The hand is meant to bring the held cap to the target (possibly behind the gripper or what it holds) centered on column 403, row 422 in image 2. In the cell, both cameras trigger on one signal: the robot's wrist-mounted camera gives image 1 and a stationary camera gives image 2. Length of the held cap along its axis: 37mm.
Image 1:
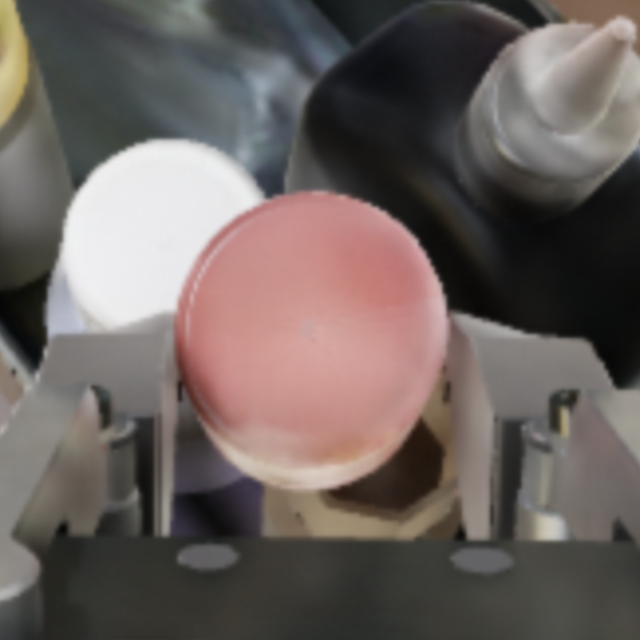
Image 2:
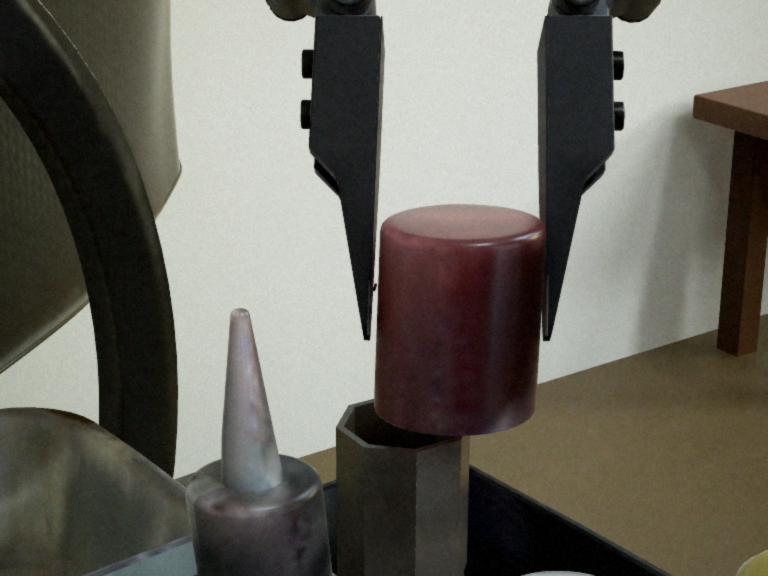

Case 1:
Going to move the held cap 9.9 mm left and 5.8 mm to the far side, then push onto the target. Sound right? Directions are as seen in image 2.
No. Tilt the held cap's top 5° to the near side, pivoting on its bottom. Then make that move, and guide it straight on.
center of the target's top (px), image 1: [382, 422]
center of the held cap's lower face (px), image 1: [308, 368]
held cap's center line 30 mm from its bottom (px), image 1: [317, 333]
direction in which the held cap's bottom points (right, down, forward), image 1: [0.02, 0.23, 0.97]
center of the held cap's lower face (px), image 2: [454, 407]
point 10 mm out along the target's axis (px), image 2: [404, 375]
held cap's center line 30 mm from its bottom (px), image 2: [457, 255]
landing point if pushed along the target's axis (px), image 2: [454, 436]
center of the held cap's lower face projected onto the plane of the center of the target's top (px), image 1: [307, 378]
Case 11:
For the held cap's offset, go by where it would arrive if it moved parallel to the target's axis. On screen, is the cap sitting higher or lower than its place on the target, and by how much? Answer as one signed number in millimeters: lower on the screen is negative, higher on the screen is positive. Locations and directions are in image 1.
+5.9 mm
